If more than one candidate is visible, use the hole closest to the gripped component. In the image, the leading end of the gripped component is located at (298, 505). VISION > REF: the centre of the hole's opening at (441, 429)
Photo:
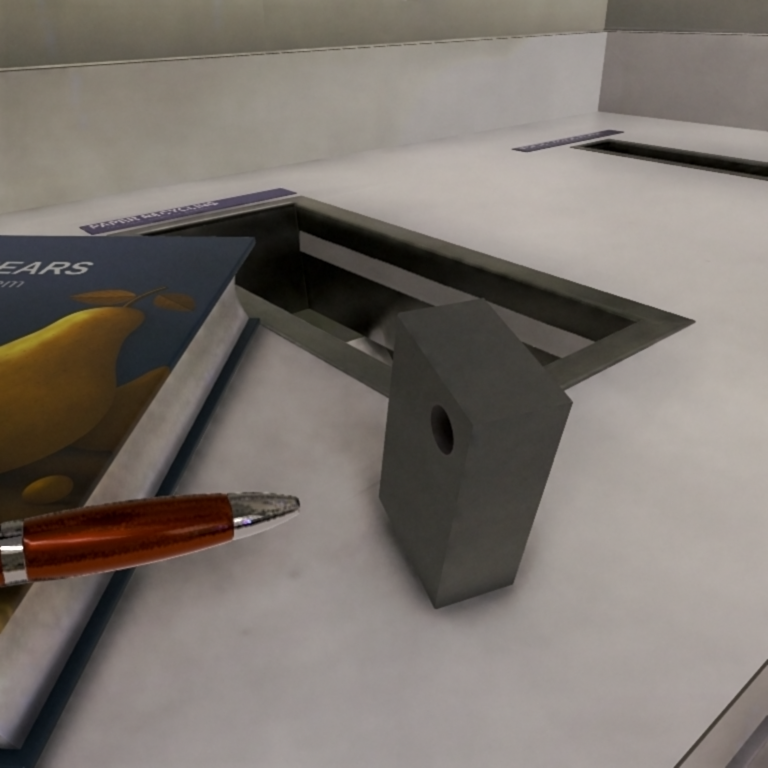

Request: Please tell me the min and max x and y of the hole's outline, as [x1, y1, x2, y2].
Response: [430, 404, 453, 455]
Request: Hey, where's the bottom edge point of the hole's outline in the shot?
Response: (448, 455)
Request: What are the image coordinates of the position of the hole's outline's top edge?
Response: (435, 404)
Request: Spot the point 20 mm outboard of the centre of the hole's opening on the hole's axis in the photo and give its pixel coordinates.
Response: (360, 448)
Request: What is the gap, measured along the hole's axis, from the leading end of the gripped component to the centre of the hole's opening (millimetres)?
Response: 35.1
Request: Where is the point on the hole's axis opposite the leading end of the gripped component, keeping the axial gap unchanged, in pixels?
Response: (293, 464)
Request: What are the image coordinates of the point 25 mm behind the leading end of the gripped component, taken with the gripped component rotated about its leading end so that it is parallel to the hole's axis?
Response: (181, 534)
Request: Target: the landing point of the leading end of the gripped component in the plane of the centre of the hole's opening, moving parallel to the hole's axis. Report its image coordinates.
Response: (443, 468)
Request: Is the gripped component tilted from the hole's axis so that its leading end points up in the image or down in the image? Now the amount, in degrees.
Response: 5° down
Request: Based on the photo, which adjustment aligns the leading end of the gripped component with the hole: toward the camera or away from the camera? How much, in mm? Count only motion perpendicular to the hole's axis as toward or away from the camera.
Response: 4.7 mm toward
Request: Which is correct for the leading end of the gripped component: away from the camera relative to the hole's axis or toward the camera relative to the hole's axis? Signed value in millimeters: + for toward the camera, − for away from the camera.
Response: -4.7
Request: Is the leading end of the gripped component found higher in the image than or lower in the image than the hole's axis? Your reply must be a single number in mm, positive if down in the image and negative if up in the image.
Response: +8.6
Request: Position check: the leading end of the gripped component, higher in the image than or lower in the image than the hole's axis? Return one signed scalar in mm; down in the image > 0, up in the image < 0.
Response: +8.6
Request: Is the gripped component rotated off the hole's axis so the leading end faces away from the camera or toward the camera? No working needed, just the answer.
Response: away
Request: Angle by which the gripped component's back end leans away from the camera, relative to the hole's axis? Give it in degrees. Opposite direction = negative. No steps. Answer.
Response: -4
